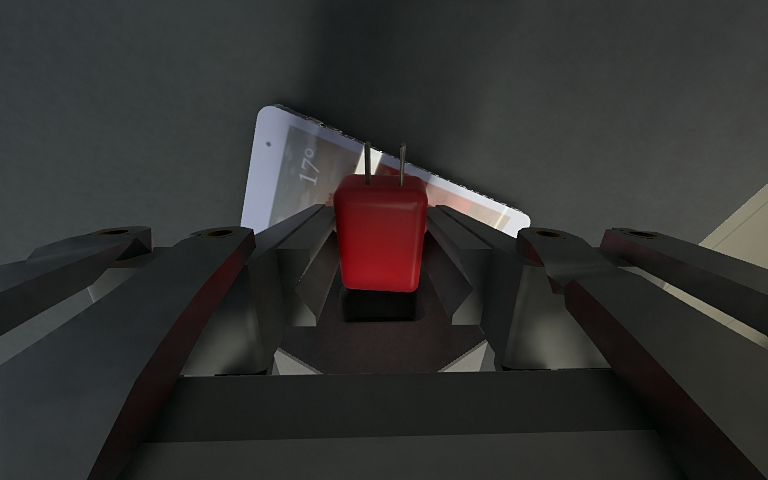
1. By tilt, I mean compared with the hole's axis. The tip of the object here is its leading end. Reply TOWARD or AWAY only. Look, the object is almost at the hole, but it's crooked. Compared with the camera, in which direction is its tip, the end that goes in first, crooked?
AWAY
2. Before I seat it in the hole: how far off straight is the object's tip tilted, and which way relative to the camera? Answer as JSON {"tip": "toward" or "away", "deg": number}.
{"tip": "away", "deg": 7}
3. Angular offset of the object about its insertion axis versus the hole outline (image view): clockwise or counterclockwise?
clockwise
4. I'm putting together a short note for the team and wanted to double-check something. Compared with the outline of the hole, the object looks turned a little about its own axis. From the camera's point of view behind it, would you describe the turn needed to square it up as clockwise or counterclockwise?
Counterclockwise
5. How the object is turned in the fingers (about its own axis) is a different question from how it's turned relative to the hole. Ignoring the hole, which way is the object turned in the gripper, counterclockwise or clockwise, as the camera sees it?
It's turned clockwise in the gripper.
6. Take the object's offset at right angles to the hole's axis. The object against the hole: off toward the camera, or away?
away
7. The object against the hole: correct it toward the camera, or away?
toward the camera
